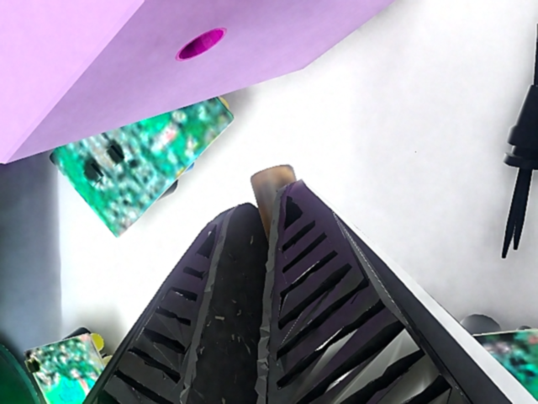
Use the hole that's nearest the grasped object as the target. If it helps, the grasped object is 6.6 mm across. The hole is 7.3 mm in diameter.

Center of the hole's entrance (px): (201, 44)
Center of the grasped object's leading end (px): (270, 172)
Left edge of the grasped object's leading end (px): (249, 178)
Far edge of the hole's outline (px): (204, 50)
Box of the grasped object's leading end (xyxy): [249, 163, 292, 179]
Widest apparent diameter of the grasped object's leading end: 45 px
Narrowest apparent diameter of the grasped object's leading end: 9 px
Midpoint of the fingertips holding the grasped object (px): (279, 203)
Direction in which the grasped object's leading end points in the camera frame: [-0.28, -0.95, 0.16]
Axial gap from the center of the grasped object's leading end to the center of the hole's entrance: 21 mm
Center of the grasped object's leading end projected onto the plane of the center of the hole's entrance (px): (200, 50)

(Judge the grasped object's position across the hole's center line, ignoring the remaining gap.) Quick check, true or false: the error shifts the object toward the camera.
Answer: False

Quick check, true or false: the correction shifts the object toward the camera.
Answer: True

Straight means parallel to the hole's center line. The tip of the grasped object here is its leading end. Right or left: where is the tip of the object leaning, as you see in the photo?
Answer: right

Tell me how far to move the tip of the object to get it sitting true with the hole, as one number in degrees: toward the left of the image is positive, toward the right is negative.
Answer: 13°

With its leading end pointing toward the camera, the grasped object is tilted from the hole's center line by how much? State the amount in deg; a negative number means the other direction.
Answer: -12

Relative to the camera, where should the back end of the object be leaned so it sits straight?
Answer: Away from the camera
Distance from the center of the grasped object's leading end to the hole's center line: 2 mm
